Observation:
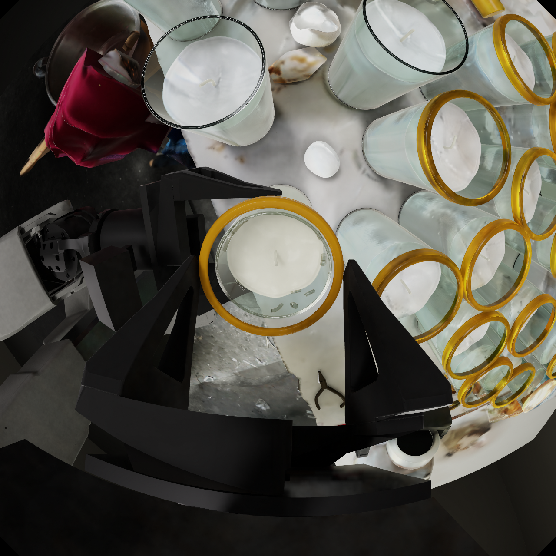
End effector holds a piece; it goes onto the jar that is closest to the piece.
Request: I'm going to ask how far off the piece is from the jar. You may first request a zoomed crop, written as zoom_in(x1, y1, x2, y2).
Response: zoom_in(130, 100, 390, 360)
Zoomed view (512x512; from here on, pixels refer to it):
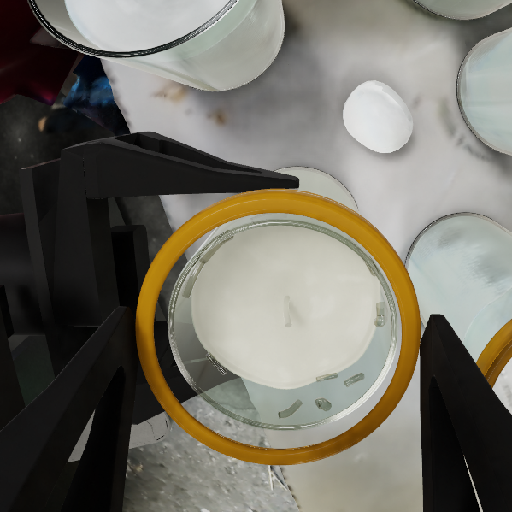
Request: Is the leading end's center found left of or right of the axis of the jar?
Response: Left
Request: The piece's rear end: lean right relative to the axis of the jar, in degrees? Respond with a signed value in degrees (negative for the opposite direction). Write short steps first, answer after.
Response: Leading end at [277, 331]
10 mm back along its center line: [275, 342]
If it were straight, that would be at [274, 347]
The difference has a component of 0.2 px right
At about 3.98 px/mm, that's 0.2 / 3.98 = 0.1 mm
Its rear end leans asin(0.1 / 10) = 1° that way, so its leading end points left
So: 1
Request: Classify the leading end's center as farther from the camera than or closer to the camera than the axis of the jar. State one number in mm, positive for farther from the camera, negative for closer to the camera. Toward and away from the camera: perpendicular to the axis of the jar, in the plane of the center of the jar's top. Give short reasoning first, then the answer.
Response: Leading end at [277, 331], jar at [281, 335]
Gap along the axis ≈ 12.1 mm
Pushed straight on, it lands at [280, 314]
Its miss has a component of 20.7 px closer to the camera
Scale that way ≈ 3.12 px/mm
Offset = 20.7 / 3.12 = 6.6 mm
So: -6.6
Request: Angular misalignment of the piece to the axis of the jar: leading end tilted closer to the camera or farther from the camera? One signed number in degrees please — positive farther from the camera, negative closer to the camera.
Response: 7
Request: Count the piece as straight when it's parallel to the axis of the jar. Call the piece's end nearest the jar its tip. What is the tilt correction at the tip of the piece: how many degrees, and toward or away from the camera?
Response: 7° toward the camera
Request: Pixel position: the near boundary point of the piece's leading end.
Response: [300, 190]
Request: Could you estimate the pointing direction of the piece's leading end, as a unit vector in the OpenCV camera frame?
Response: [0.02, -0.33, 0.94]
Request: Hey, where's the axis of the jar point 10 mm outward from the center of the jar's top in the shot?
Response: [279, 350]
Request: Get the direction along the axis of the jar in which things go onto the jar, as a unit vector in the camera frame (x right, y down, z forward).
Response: [0.05, -0.44, 0.90]
